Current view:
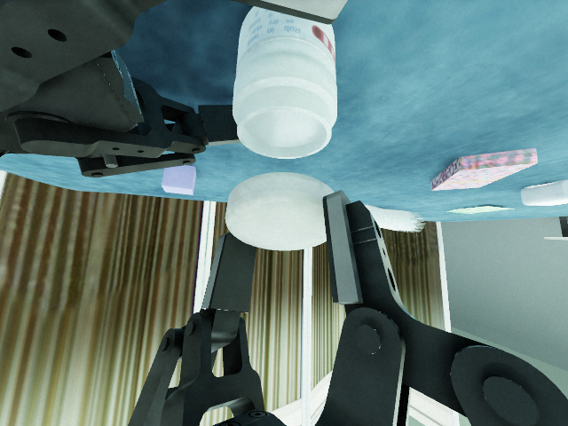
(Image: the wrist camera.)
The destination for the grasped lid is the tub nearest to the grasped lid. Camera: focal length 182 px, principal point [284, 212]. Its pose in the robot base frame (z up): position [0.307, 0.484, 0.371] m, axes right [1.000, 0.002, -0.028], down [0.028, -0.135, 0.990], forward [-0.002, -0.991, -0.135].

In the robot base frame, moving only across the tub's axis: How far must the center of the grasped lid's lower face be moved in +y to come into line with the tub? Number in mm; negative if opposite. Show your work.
Move right ≈ -0.6 mm, along [1.00, -0.01, 0.00]
Move away from the camera ≈ -11.2 mm, along [-0.01, -1.00, 0.00]
y: -0.6 × -0.01 + -11.2 × -1.0 = 11.2 mm
Answer: 11.2
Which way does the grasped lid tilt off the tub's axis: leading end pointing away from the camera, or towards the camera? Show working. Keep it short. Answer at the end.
If it were straight, the grasped lid would be seen about 81° from end-on
It's seen about 57° from end-on
Its rear end leans 81 - 57 = 24° towards the camera, so its leading end points away from the camera
Answer: Away
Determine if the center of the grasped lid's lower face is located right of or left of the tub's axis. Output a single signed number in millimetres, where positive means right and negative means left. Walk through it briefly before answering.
Leading end at [283, 210], tub at [284, 139]
Gap along the axis ≈ 32.9 mm
Pushed straight on, it lands at [284, 150]
Its miss has a component of 1.1 px right
Scale that way ≈ 1.96 px/mm
Offset = 1.1 / 1.96 = 0.6 mm
Answer: 0.6
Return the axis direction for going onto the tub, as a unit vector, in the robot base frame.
[0.00, 0.00, -1.00]
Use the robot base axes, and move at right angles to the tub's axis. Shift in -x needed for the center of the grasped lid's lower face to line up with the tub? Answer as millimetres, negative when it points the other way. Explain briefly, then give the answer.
Move right ≈ -0.6 mm, along [1.00, -0.01, 0.00]
Move away from the camera ≈ -11.2 mm, along [-0.01, -1.00, 0.00]
x: -0.6 × 1.0 + -11.2 × -0.01 = -0.5 mm
Answer: 0.5
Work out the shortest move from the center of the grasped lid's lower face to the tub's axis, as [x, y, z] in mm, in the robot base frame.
[-0.5, 11.2, 0.0]
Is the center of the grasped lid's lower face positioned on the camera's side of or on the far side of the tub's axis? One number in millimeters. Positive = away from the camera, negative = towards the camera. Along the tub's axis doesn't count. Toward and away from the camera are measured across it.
11.2
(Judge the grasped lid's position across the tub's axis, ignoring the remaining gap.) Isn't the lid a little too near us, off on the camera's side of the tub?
No
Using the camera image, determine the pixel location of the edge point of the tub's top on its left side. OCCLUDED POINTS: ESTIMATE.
[238, 137]
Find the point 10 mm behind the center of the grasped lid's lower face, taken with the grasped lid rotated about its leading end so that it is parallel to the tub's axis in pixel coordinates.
[282, 229]
